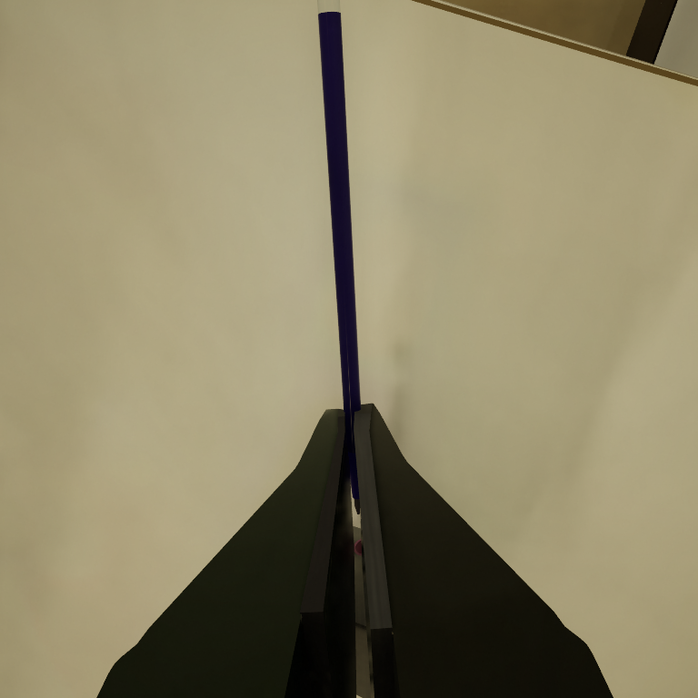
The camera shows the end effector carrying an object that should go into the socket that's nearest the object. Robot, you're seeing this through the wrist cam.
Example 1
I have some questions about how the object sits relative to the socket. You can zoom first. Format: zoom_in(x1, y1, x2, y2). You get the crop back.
zoom_in(260, 410, 430, 580)
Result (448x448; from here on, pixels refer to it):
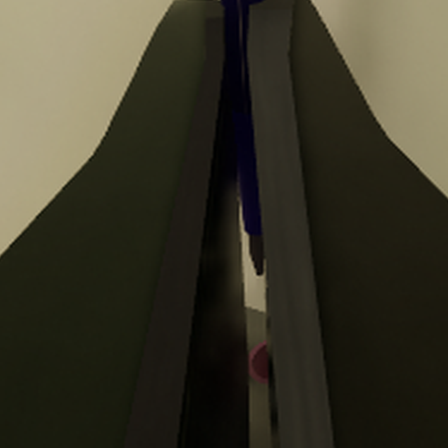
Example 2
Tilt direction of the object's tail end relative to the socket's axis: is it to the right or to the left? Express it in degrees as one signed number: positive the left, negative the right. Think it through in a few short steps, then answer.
Leading end at (259, 273)
20 mm back along its center line: (249, 96)
If it were straight, that would be at (218, 105)
The difference has a component of 32.3 px to the right
At about 11.02 px/mm, that's 32.3 / 11.02 = 2.9 mm
Its tail end leans asin(2.9 / 20) = 8° that way, so its leading end points to the left
So: -8
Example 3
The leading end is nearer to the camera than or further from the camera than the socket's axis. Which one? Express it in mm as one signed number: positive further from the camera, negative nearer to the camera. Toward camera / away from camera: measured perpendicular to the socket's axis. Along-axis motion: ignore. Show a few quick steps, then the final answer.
Leading end at (259, 273), socket at (277, 359)
Gap along the axis ≈ 8.4 mm
Pushed straight in, it lands at (275, 338)
Its miss has a component of 21.0 px further from the camera
Scale that way ≈ 7.53 px/mm
Offset = 21.0 / 7.53 = 2.8 mm
So: +2.8
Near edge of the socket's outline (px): (282, 379)
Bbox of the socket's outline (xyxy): [252, 340, 302, 380]
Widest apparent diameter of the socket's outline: 52 px
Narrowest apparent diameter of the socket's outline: 38 px
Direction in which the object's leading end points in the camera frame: [0.05, 0.92, 0.38]
